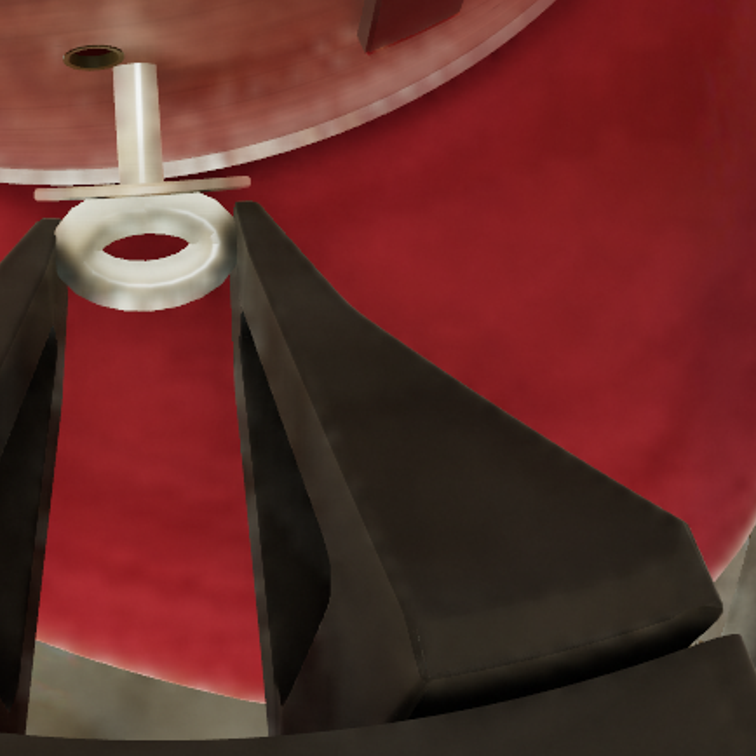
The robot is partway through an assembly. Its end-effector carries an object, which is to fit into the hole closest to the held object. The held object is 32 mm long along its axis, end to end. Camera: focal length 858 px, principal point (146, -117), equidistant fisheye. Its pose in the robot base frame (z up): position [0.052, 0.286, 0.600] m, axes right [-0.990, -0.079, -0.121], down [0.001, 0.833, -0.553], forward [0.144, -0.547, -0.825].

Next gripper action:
Swing the object's back end 14° to the near side, pivoting on its leading end. Move the object 5.1 mm left and 0.6 mm to the near side. Then push it straight in.
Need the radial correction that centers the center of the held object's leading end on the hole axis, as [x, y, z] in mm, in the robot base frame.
[5.0, 0.8, 1.2]
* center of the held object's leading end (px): (134, 66)
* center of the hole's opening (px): (93, 59)
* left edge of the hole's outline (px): (69, 61)
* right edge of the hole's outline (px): (118, 57)
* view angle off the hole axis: 67°
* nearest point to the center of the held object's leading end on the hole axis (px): (94, 67)
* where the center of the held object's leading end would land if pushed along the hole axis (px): (133, 58)
